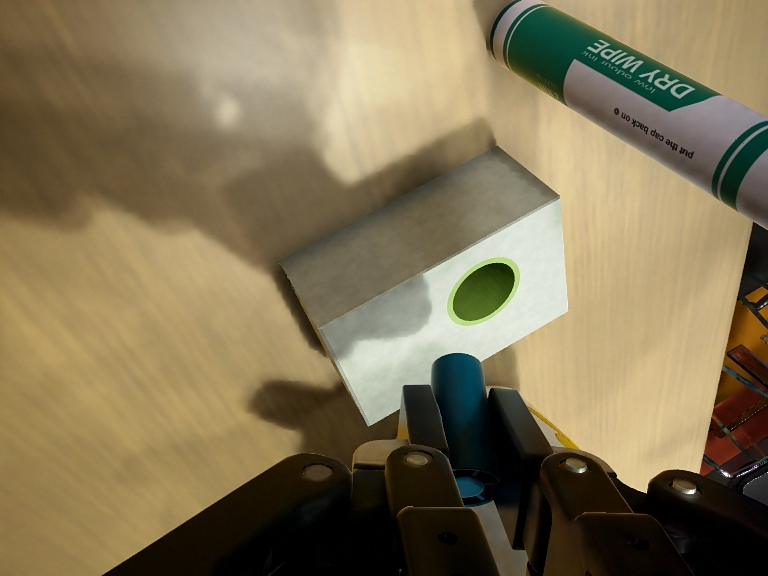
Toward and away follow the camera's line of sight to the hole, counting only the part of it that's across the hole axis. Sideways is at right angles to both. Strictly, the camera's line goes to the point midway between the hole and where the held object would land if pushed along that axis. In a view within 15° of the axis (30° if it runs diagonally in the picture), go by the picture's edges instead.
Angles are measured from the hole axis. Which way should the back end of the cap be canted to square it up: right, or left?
It should be canted right.
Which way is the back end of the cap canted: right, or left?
It's canted left.
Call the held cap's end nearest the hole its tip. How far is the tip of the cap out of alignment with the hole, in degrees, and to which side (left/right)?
25 degrees, right
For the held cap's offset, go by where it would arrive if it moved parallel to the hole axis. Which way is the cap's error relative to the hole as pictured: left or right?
Left
